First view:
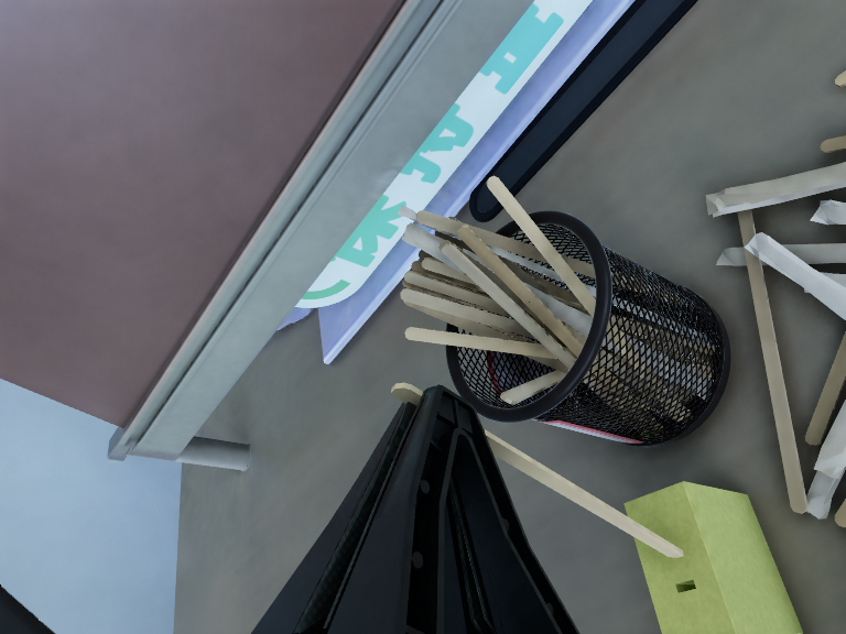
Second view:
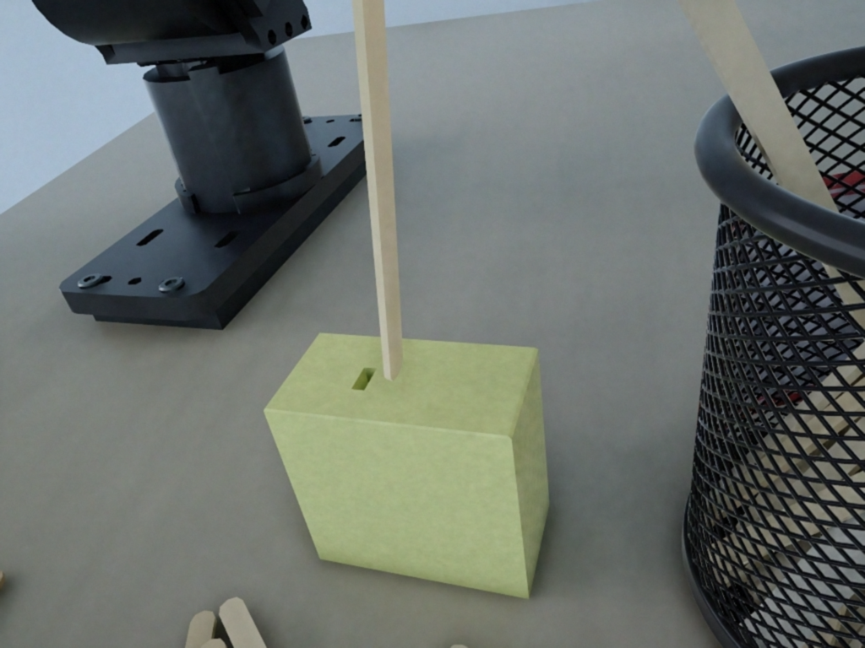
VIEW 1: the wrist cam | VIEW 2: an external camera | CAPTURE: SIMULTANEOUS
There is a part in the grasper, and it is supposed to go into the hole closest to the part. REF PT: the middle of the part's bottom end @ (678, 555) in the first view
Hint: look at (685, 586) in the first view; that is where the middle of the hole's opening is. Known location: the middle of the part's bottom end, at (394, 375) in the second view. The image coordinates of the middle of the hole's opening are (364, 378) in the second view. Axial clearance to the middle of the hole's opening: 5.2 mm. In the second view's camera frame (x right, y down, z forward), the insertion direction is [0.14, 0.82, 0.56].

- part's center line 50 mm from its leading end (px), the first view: (602, 510)
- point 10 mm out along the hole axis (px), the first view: (669, 585)
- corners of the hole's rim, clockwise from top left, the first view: (675, 584), (693, 579), (696, 588), (678, 593)
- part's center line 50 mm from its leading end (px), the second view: (378, 152)
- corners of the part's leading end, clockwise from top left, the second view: (396, 365), (402, 367), (392, 385), (385, 382)
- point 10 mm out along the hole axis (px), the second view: (354, 340)
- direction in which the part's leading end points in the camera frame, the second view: [0.00, 0.70, 0.72]
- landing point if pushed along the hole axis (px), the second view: (398, 395)
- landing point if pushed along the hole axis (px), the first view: (686, 556)
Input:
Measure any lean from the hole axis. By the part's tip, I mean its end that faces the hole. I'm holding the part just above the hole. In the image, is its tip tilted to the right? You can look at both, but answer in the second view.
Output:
No
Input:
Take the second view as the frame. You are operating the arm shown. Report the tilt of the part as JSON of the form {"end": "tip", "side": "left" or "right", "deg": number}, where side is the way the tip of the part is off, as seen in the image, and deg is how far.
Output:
{"end": "tip", "side": "left", "deg": 5.3}
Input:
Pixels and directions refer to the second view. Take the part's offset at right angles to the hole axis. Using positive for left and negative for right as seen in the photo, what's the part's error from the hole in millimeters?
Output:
-6.1 mm
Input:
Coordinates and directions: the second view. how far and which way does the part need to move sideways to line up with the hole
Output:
6.1 mm left
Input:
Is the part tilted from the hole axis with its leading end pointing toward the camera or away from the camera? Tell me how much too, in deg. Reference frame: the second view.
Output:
away, 12.9°
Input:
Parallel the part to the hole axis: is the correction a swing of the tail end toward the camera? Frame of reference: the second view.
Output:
no
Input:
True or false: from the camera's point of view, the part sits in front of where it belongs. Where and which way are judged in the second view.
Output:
True
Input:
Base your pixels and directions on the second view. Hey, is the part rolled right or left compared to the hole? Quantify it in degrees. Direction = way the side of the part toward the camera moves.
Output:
left, 5.9°
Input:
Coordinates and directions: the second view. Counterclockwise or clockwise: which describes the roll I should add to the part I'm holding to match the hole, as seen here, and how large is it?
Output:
Counterclockwise, 5.9°.
